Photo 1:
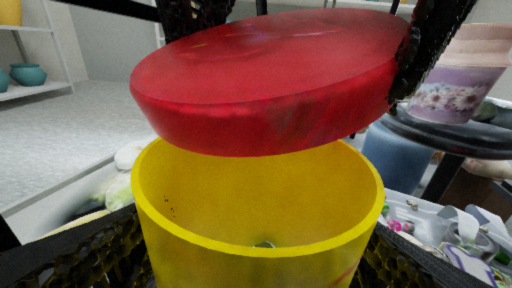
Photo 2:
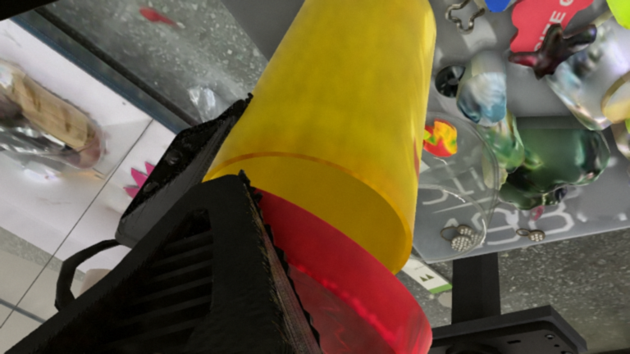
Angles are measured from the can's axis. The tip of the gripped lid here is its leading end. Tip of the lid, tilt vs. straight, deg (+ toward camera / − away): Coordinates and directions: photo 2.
11°
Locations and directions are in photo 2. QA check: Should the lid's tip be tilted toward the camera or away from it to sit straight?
The tip should be tilted 11° away from the camera.
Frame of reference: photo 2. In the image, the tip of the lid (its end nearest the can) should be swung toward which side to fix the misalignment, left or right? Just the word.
left
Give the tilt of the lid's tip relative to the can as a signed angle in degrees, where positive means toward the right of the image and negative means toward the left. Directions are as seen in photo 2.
+17°
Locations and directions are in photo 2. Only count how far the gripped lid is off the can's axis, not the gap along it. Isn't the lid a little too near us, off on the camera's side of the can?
Yes
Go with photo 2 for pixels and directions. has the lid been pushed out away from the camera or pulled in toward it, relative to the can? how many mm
pulled in toward the camera, 13.6 mm
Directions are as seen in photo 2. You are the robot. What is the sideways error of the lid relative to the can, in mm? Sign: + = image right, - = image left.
+4.4 mm
